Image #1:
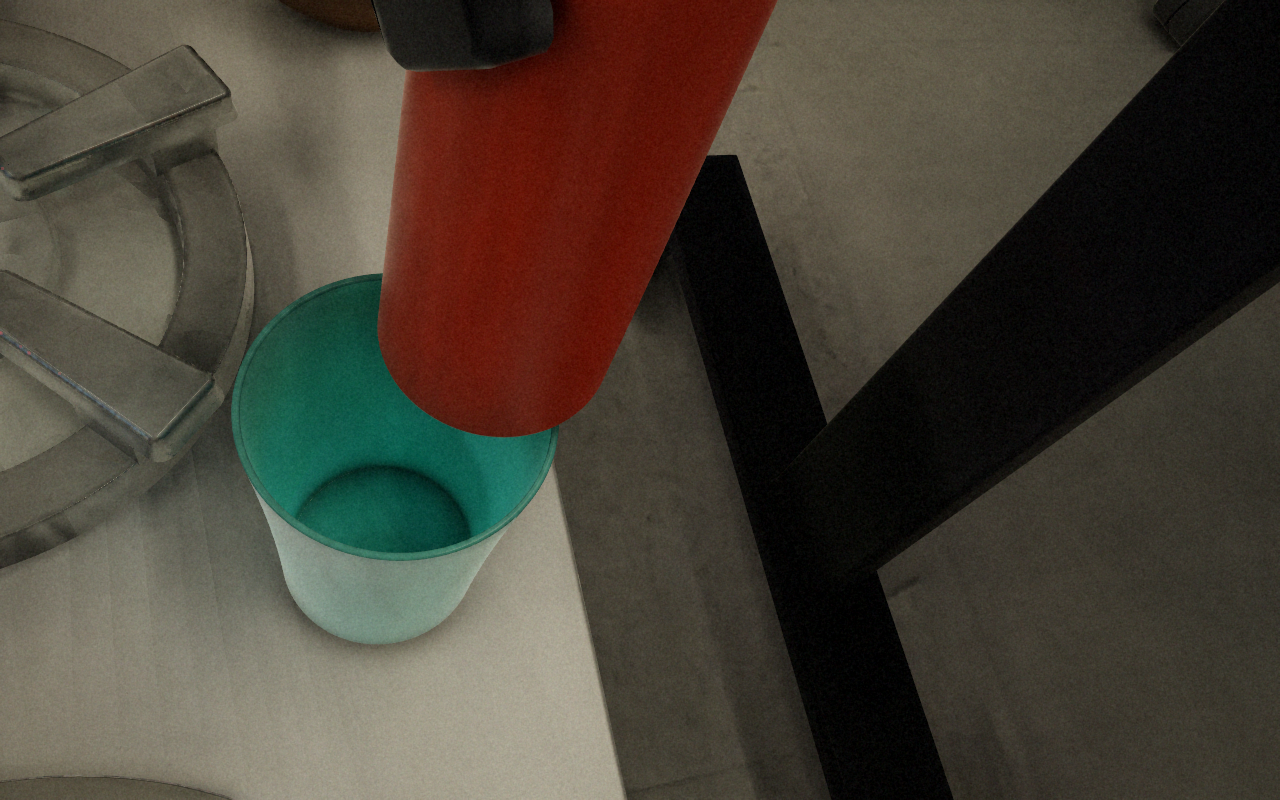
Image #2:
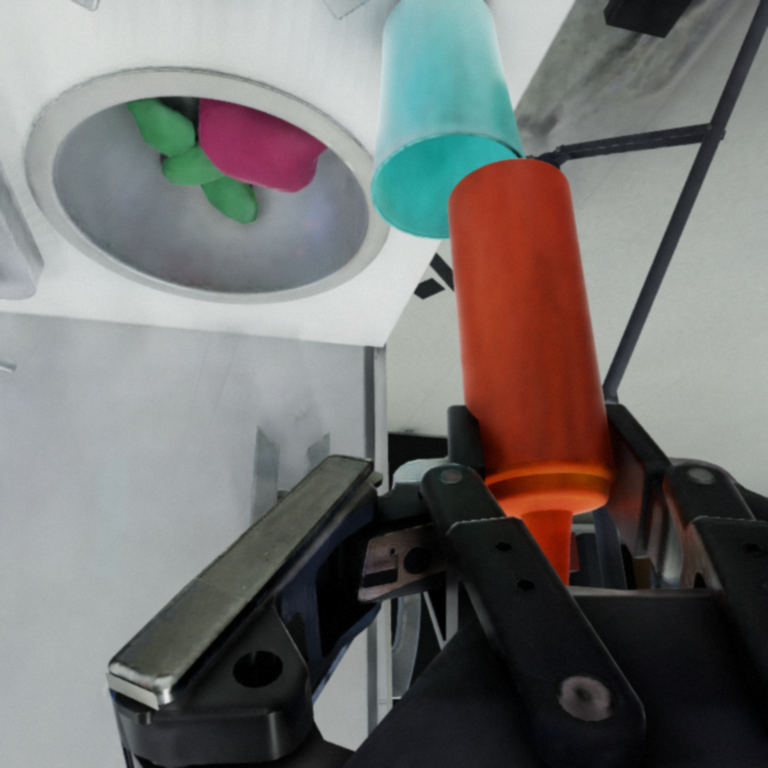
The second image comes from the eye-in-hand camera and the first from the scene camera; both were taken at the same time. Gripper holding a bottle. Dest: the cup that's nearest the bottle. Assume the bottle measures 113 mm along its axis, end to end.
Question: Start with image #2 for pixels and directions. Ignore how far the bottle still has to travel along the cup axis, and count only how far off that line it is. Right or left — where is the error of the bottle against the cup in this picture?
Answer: Right
